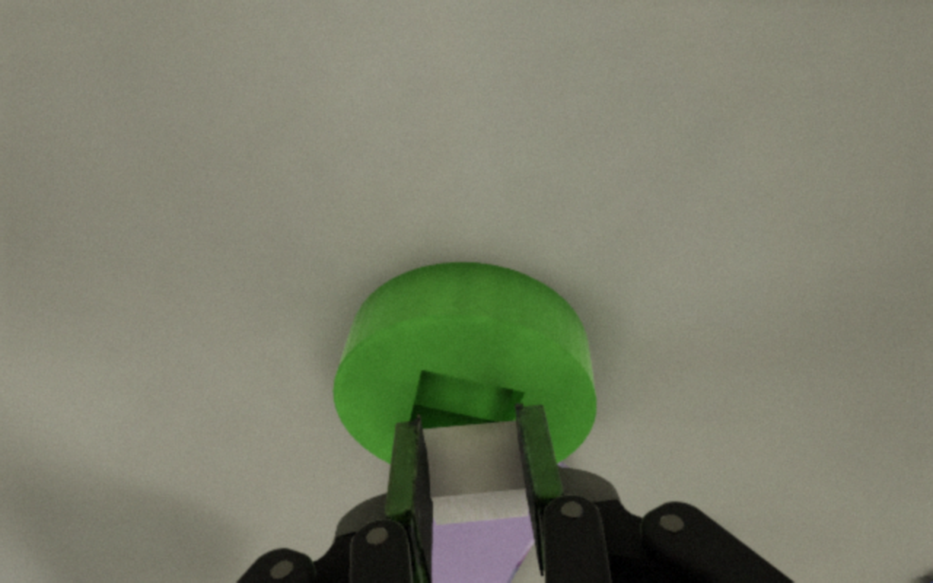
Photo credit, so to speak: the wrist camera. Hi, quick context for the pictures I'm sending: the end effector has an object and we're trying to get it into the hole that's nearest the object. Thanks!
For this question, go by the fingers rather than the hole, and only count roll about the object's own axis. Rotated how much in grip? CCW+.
-2.8°
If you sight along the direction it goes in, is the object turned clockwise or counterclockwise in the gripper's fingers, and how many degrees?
Clockwise, 2.8 degrees
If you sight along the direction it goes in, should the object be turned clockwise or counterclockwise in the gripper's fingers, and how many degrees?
Counterclockwise, 2.8 degrees
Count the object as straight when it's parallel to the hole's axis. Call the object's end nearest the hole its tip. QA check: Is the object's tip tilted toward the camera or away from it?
The tip is tilted 12.7° toward the camera.
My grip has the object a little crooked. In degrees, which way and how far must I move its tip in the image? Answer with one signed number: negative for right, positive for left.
-9.1°
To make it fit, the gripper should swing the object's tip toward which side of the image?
Right
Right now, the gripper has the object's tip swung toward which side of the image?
Left
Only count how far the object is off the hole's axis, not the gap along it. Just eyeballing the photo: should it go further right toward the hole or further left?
It should go further left.
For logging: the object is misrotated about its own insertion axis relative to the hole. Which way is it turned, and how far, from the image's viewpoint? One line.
counterclockwise 16.0 degrees
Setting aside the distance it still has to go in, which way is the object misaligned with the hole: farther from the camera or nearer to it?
Nearer
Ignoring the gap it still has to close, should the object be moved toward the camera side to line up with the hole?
No
